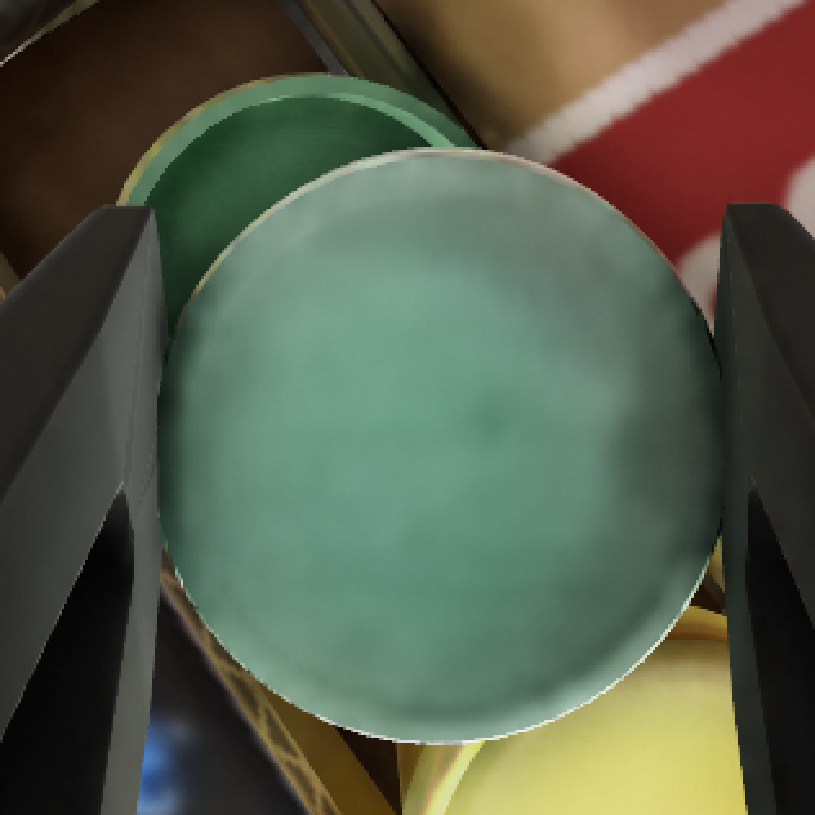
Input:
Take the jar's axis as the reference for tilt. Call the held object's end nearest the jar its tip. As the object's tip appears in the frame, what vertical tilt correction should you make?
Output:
Tip tilted down
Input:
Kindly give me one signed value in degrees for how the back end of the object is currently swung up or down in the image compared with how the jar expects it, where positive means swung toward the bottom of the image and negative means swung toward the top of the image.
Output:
+2°
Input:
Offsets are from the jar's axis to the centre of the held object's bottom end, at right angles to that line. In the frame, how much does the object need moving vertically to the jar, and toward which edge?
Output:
7 mm, toward the top edge
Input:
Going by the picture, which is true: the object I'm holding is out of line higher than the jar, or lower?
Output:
lower
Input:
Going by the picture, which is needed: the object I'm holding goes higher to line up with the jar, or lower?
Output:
higher
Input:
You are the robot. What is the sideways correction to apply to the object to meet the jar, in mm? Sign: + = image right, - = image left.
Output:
-6 mm
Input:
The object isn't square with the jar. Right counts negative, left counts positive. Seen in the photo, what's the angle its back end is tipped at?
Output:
8°
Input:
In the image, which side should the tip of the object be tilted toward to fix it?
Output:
Left
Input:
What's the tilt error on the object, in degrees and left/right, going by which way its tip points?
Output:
8° right
